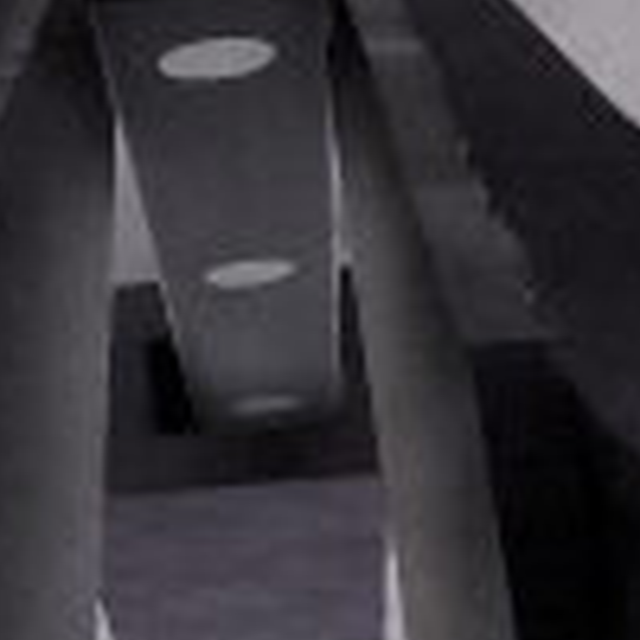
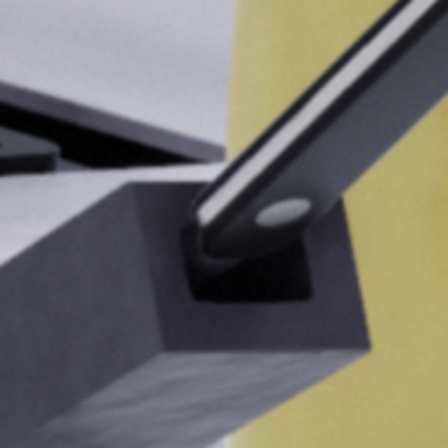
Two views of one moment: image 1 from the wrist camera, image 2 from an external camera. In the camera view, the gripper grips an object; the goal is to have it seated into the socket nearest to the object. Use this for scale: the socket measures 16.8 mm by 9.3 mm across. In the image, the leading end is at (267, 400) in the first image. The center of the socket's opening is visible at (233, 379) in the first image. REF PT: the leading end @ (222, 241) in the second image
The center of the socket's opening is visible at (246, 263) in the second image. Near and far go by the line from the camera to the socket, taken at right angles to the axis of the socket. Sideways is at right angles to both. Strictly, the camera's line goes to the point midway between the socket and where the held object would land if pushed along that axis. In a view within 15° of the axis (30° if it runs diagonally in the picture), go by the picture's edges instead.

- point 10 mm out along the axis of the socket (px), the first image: (228, 338)
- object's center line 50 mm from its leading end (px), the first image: (249, 263)
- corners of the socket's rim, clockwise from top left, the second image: (176, 225), (300, 225), (315, 302), (191, 303)
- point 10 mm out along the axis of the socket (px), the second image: (292, 235)
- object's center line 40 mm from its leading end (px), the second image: (400, 69)
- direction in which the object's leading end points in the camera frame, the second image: [-0.49, 0.47, 0.73]
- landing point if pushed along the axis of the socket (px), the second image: (220, 243)
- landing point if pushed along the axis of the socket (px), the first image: (267, 402)

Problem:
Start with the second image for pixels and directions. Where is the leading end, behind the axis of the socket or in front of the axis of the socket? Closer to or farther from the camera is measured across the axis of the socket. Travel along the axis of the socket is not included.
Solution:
in front

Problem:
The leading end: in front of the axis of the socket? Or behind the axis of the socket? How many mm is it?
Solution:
in front, 1.6 mm

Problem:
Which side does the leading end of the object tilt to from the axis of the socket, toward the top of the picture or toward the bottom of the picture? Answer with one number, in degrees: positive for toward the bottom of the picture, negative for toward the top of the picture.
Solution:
8.0

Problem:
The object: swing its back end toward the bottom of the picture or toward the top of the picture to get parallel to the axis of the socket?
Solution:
down

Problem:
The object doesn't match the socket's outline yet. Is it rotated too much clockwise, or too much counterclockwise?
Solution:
It's rotated too much counterclockwise.

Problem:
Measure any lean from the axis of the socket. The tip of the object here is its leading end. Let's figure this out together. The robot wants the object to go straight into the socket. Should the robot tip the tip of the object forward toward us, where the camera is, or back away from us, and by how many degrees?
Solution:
Back away from us, 4.3 degrees.

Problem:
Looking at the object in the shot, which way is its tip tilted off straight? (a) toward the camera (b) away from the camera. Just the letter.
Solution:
a

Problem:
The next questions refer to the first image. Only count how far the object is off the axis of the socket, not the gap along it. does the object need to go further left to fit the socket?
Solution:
yes
